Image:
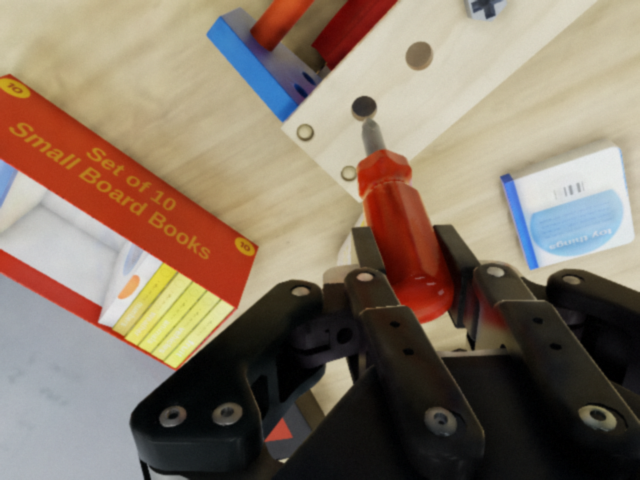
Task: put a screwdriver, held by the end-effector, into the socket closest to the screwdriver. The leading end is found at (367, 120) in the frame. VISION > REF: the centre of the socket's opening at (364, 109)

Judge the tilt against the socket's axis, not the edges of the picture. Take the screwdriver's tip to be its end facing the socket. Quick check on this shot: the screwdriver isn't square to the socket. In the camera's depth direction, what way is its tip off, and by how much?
Toward the camera, 8.9°

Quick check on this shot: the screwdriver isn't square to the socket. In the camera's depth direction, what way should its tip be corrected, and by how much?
Away from the camera, 8.9°

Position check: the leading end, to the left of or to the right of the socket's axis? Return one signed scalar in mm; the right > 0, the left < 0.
1.6
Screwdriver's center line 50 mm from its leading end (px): (381, 170)
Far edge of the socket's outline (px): (364, 121)
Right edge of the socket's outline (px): (377, 108)
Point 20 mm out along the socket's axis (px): (364, 119)
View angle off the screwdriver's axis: 27.0°
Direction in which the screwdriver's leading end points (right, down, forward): [-0.04, -0.65, 0.76]
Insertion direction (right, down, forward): [0.07, -0.53, 0.85]
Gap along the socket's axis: 22.2 mm
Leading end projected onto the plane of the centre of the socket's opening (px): (367, 108)
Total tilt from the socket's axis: 10.7°
